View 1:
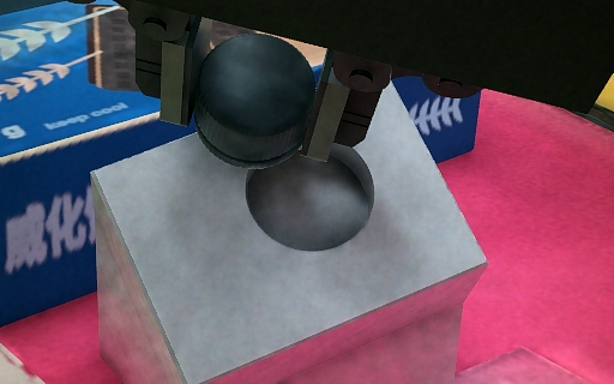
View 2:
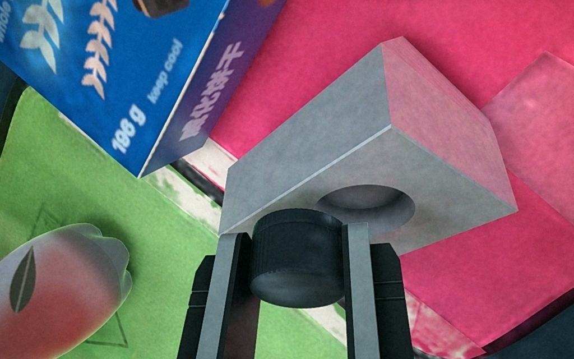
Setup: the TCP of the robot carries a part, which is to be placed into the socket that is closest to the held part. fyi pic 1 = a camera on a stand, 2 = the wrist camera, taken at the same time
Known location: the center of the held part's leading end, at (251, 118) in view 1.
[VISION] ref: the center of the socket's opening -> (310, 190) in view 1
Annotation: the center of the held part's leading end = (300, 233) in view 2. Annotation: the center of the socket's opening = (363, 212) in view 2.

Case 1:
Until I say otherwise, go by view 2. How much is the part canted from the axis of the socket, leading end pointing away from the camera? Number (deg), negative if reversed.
3
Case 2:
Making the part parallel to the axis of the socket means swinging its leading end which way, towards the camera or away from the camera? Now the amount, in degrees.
towards, 3°
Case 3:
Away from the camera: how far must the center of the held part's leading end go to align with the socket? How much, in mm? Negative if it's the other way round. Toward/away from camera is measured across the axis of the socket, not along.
7
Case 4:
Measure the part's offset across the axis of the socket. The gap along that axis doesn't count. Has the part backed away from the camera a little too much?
No
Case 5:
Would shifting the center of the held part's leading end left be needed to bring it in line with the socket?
no
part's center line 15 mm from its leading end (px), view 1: (257, 87)
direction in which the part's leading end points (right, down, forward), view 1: [-0.12, 0.43, 0.89]
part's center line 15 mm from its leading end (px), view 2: (299, 280)
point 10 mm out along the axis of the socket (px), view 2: (365, 241)
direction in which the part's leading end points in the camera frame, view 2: [0.05, -0.79, 0.61]
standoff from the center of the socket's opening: 11 mm
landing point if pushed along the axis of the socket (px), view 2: (301, 201)
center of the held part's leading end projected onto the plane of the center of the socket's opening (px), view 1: (248, 137)
